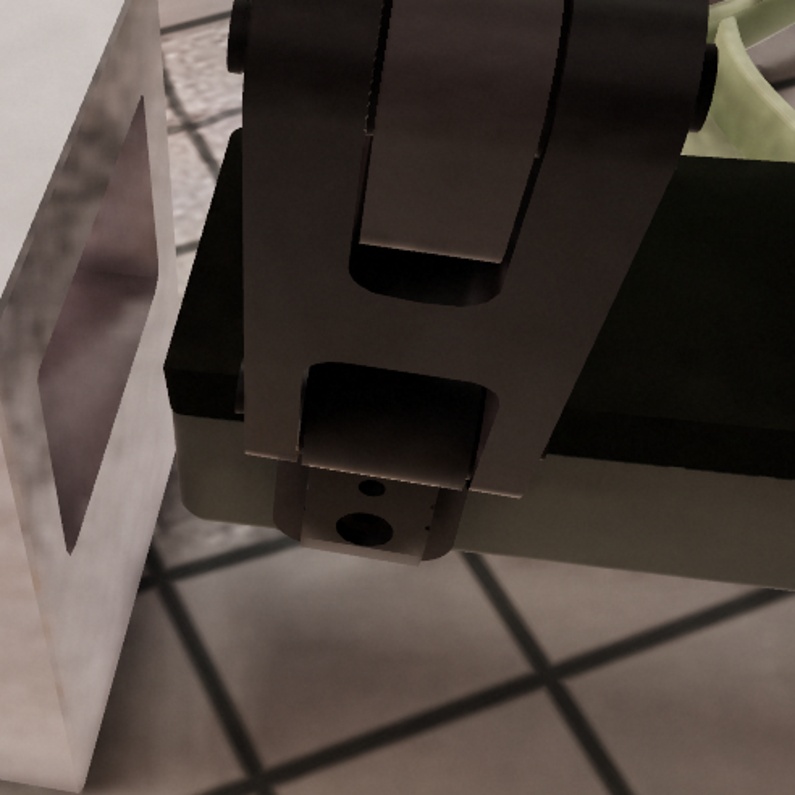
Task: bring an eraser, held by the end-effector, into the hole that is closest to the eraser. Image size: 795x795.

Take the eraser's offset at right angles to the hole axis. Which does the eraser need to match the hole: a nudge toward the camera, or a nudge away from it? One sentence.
It needs a nudge toward the camera.
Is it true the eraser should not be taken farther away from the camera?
Yes
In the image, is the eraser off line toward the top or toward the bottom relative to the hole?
Toward the top
